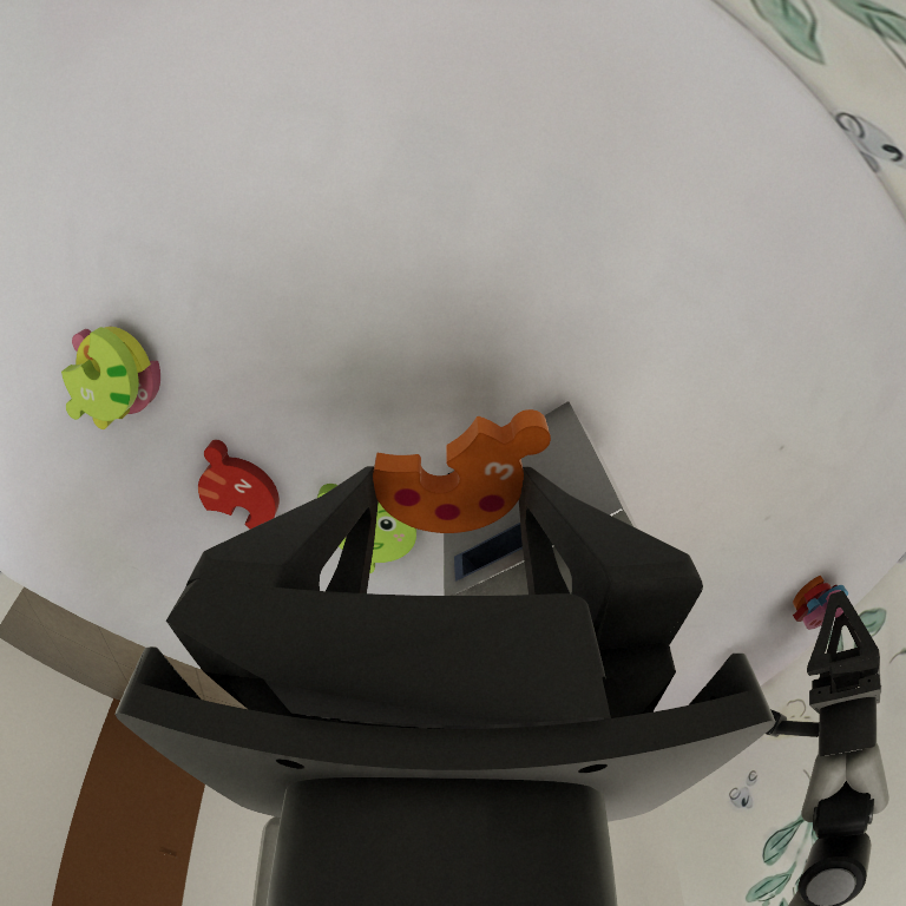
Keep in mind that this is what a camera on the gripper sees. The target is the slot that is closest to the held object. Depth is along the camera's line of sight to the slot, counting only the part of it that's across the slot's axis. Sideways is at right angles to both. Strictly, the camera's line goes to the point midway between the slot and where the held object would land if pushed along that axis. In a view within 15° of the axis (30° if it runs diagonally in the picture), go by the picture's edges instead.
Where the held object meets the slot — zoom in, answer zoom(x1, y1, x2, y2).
zoom(390, 400, 630, 640)
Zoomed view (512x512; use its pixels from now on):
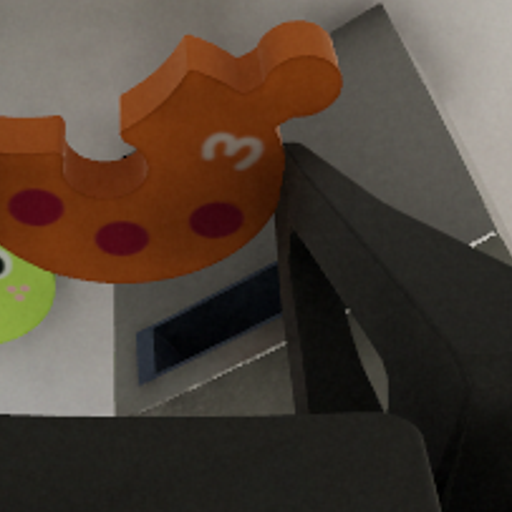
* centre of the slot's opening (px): [257, 298]
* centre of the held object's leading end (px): [208, 247]
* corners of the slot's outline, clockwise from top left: [152, 328], [361, 218], [375, 262], [155, 374]
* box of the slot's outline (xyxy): [152, 218, 375, 374]
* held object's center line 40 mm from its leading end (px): [61, 107]
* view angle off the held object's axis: 47°
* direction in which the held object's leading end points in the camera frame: [0.58, 0.60, 0.56]
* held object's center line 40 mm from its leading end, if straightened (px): [61, 88]
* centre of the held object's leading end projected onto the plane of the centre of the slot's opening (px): [257, 300]
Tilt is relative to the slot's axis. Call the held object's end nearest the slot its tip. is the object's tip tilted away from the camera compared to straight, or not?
yes
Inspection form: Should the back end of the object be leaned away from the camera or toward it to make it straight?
The back end should be leaned 6° away from the camera.
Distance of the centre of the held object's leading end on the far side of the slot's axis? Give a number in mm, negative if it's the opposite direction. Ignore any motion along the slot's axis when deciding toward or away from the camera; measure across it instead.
-0.1
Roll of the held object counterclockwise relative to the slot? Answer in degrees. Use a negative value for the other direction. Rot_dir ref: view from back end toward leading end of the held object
-5
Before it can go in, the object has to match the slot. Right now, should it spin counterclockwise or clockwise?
counterclockwise
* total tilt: 7°
